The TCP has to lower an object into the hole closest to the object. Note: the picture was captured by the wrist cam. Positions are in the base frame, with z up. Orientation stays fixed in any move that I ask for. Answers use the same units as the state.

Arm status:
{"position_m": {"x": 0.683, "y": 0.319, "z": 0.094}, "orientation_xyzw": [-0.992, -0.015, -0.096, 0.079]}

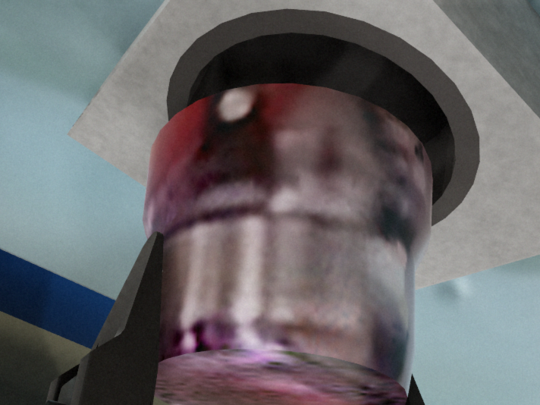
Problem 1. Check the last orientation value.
[-0.992, -0.015, -0.096, 0.079]
